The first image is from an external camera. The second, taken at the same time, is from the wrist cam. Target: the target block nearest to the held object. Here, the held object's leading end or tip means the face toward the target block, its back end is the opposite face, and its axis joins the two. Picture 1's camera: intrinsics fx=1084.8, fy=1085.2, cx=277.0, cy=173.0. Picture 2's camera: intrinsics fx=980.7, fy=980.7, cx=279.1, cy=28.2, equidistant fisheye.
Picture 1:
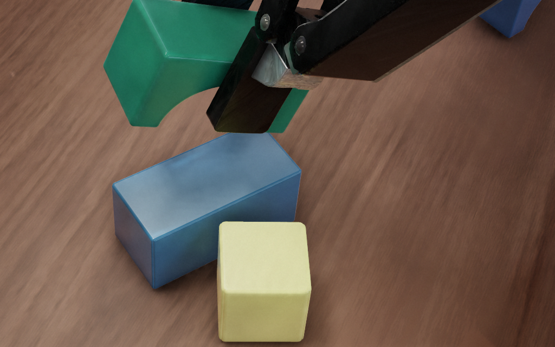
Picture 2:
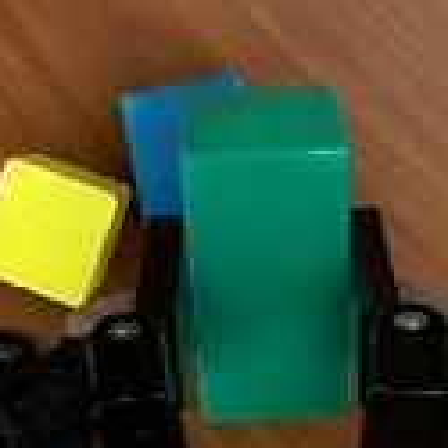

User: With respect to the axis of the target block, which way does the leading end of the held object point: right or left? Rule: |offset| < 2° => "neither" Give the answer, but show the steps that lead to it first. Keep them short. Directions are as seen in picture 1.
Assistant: Leading end at [194, 101]
20 mm back along its center line: [219, 56]
If it were straight, that would be at [195, 58]
The difference has a component of 23.5 px right
At about 3.13 px/mm, that's 23.5 / 3.13 = 7.5 mm
Its back end leans asin(7.5 / 20) = 22° that way, so its leading end points left
=> left
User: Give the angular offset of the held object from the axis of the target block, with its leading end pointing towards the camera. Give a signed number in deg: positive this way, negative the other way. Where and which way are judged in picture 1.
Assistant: +9
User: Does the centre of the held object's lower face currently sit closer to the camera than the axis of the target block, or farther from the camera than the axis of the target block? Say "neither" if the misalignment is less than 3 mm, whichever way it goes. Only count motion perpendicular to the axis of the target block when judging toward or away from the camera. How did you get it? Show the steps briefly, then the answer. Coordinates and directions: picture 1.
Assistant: Leading end at [194, 101], target block at [208, 176]
Gap along the axis ≈ 23.6 mm
Pushed straight on, it lands at [193, 148]
Its miss has a component of 28.2 px farther from the camera
Scale that way ≈ 2.2 px/mm
Offset = 28.2 / 2.2 = 12.8 mm
=> farther
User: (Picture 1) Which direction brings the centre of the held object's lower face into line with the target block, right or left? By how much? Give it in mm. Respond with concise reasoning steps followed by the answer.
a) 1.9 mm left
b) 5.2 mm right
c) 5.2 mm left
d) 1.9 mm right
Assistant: Leading end at [194, 101], target block at [208, 176]
Gap along the axis ≈ 23.6 mm
Pushed straight on, it lands at [193, 148]
Its miss has a component of 15.2 px left
Scale that way ≈ 2.9 px/mm
Offset = 15.2 / 2.9 = 5.2 mm
=> b
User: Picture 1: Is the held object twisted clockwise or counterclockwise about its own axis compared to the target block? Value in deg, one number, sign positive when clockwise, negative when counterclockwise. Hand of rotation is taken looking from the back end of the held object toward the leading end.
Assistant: +10
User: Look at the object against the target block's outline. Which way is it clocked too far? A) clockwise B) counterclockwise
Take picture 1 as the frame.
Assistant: A
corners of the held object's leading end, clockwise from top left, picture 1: [100, 65], [251, 78], [284, 135], [129, 128]
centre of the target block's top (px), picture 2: [204, 210]
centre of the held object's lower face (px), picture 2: [265, 218]
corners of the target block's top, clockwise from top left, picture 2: [116, 94], [239, 69], [293, 322], [171, 346]
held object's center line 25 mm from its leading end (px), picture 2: [268, 285]
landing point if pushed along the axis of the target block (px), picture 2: [264, 208]
